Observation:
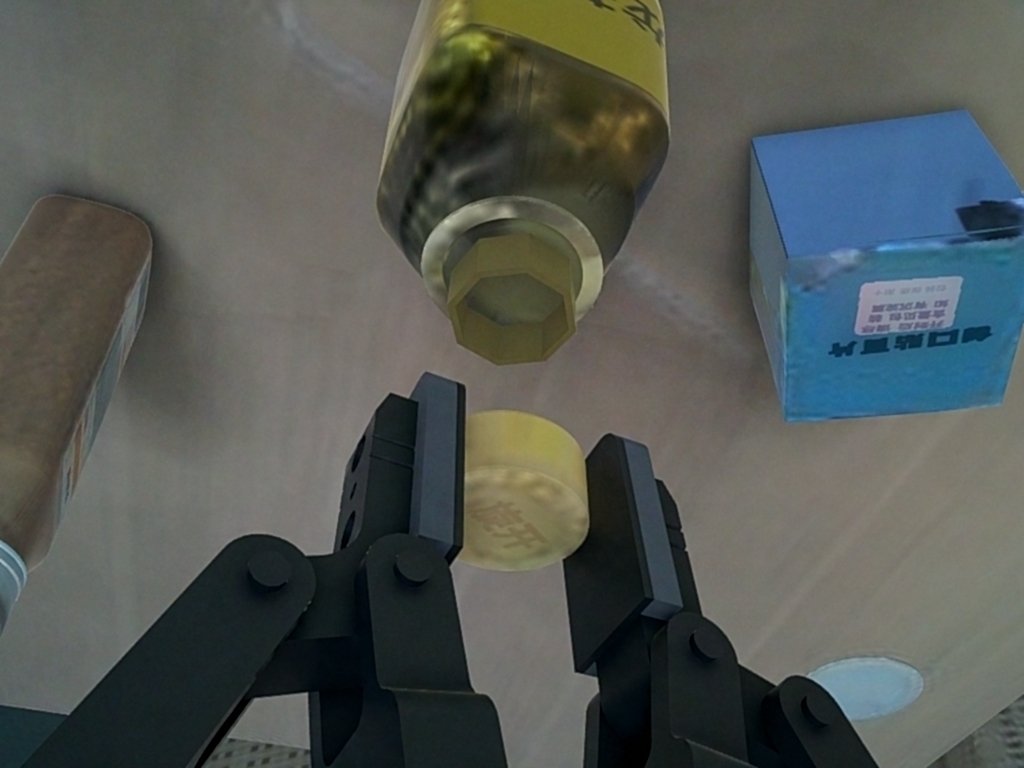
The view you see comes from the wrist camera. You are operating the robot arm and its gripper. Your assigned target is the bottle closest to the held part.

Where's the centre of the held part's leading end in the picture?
(502, 461)
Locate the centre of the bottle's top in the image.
(512, 318)
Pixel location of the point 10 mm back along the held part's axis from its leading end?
(500, 506)
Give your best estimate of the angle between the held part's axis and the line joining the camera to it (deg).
50 deg
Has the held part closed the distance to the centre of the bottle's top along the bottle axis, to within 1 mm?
no
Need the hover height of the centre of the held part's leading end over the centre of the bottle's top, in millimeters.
22.8 mm
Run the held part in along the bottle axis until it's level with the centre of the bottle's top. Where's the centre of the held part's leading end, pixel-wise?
(507, 375)
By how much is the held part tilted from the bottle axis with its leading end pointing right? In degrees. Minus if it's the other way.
0
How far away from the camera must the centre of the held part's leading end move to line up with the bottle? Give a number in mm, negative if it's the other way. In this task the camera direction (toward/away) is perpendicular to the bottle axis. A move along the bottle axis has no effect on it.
-14.9
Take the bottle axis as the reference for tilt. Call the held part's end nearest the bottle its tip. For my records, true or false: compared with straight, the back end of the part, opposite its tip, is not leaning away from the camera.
False
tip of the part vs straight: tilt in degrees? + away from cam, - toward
-2°
